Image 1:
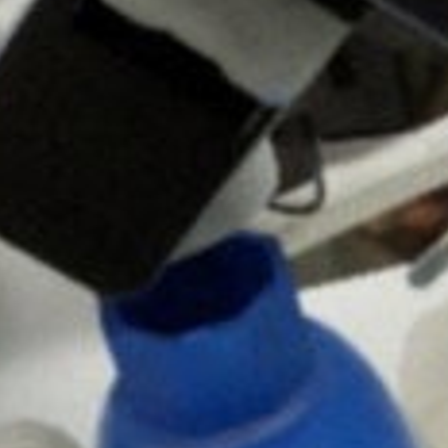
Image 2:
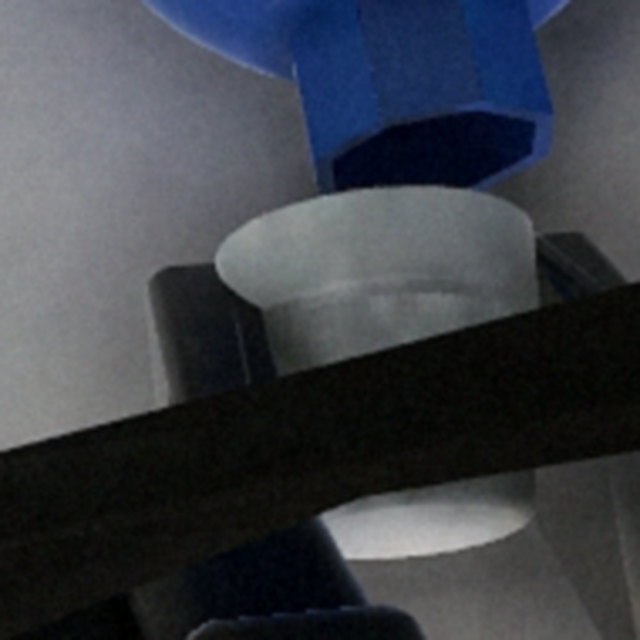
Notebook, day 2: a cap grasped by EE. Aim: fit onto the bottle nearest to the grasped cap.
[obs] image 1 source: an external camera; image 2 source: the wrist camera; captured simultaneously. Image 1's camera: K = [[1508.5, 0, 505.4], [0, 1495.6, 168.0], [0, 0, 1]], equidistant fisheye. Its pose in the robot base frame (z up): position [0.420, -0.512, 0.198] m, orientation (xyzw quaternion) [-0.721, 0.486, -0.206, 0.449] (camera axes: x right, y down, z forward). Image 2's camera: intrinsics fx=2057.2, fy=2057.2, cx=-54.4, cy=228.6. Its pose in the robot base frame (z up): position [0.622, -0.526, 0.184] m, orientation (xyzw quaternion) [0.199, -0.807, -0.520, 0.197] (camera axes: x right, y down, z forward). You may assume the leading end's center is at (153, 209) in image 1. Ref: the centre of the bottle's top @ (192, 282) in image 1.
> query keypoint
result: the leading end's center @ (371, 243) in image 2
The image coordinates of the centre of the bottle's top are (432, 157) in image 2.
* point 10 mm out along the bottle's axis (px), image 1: (166, 194)
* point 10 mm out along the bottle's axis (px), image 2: (458, 273)
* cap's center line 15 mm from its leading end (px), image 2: (397, 423)
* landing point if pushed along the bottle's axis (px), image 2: (358, 179)
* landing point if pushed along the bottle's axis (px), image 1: (167, 256)

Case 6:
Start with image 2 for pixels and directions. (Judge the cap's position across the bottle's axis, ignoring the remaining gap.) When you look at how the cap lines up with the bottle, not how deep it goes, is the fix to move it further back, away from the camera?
No

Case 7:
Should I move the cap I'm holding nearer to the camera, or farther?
I should move it nearer.

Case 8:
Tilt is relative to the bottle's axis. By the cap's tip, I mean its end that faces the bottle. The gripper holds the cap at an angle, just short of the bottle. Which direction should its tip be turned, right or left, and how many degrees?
Left, 3.1 degrees

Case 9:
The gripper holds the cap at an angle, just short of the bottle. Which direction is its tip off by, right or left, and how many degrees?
Right, 3.1 degrees

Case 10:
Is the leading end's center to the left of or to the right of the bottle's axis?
left
